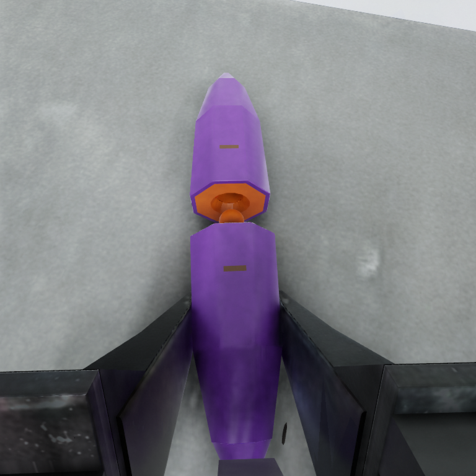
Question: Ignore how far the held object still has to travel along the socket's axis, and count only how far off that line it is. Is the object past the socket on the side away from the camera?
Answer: Yes
